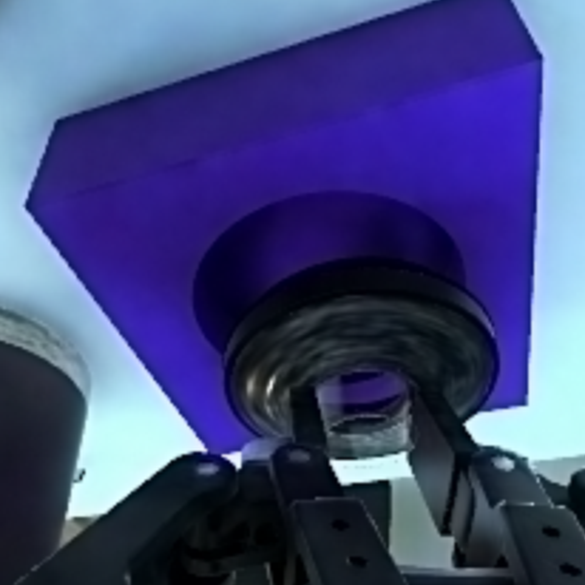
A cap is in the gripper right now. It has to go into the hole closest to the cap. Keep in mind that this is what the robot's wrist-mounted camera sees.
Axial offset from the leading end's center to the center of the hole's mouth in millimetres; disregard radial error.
13.2 mm
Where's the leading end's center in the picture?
[354, 348]
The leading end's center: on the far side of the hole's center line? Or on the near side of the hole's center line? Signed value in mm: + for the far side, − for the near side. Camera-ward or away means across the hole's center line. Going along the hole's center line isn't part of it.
5.5
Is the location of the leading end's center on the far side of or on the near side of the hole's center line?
Far side
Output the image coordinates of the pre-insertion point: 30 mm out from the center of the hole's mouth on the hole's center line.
[333, 384]
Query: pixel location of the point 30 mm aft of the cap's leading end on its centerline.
[364, 431]
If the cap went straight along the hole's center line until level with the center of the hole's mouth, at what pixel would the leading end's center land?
[350, 315]
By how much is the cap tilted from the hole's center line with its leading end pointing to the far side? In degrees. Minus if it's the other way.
1.4
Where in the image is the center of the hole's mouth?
[327, 305]
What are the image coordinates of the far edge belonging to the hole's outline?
[336, 385]
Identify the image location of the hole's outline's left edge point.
[196, 320]
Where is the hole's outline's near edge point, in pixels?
[314, 192]
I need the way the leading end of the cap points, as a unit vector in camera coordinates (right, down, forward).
[0.00, -0.79, 0.62]
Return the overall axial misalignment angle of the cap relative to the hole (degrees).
1.4°
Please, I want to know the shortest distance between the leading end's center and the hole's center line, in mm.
8.8 mm
